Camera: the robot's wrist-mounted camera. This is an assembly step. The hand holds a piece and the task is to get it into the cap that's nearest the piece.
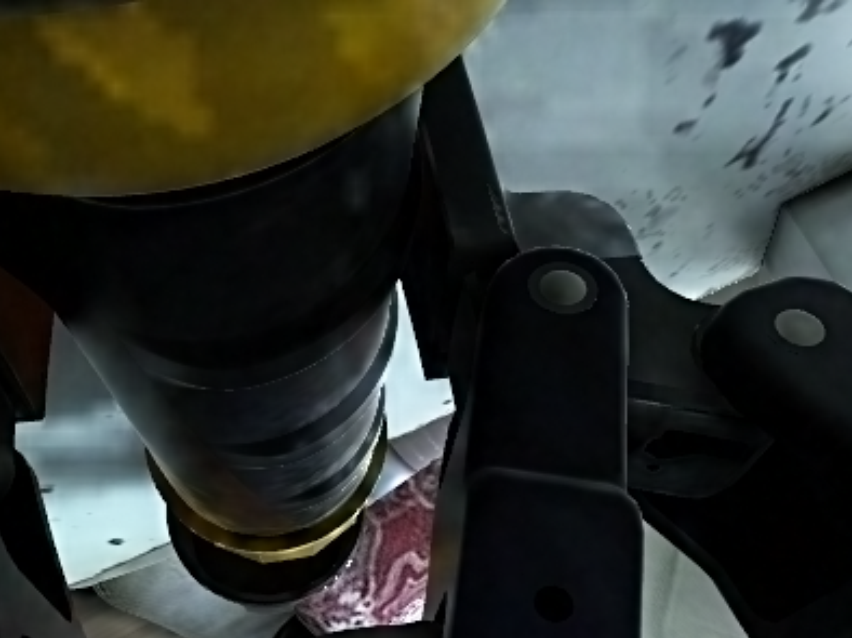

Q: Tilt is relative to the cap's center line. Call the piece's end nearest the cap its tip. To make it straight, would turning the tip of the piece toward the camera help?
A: Yes
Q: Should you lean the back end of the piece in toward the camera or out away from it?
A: away
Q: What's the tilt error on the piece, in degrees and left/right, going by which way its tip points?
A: 4° right
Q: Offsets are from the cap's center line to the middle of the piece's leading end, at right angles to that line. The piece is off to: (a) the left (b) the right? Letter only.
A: b
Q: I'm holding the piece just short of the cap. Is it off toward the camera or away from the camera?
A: It's off away from the camera.
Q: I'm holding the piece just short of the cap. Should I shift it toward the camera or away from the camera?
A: I should shift it toward the camera.
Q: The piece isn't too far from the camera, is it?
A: Yes, it is.
